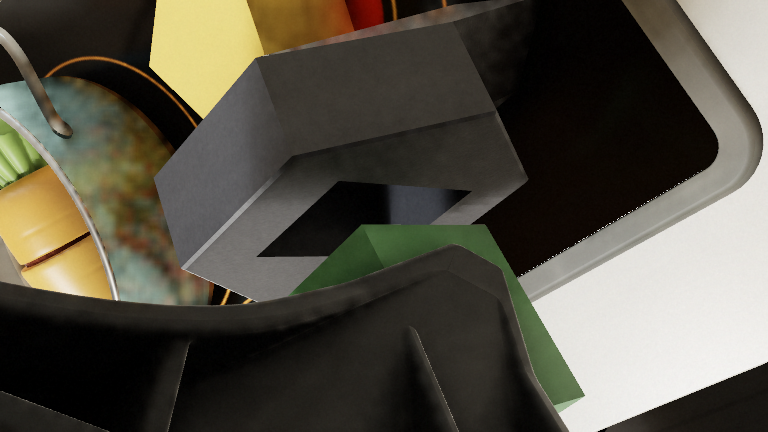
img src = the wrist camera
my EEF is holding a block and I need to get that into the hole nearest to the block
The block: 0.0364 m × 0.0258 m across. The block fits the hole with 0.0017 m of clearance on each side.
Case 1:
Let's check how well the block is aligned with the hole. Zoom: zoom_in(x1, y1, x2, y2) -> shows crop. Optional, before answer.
zoom_in(160, 0, 560, 400)
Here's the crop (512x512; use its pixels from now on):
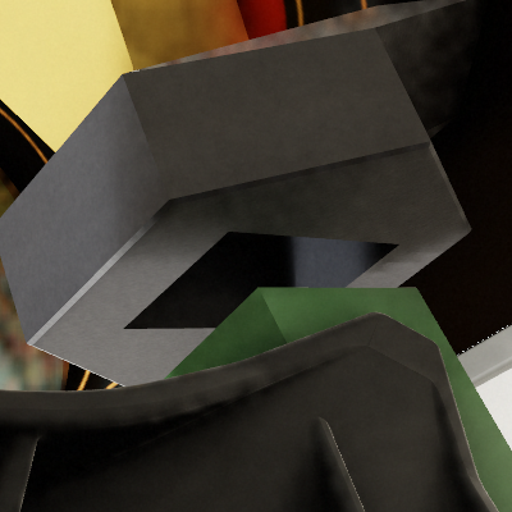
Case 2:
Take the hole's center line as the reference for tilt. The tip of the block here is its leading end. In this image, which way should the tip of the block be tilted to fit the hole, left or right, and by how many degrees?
Right, 5 degrees
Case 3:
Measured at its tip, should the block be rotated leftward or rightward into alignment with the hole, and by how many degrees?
Rightward, 5°
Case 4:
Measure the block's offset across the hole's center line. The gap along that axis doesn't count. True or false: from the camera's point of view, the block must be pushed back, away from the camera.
True
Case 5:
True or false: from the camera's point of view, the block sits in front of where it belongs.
True
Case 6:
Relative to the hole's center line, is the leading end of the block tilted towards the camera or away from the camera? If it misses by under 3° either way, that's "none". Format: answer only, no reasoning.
none
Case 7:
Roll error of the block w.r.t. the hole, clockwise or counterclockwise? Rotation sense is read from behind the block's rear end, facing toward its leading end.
Clockwise
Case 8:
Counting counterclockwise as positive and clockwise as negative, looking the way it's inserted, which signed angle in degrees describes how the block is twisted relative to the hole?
-2°
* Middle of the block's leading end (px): [289, 336]
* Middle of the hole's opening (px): [265, 285]
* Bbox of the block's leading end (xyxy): [151, 287, 416, 390]
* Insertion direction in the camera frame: [-0.35, -0.86, 0.38]
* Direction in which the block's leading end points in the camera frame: [-0.43, -0.81, 0.39]
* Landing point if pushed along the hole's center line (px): [256, 254]
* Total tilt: 5°
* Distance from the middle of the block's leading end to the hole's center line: 13.0 mm
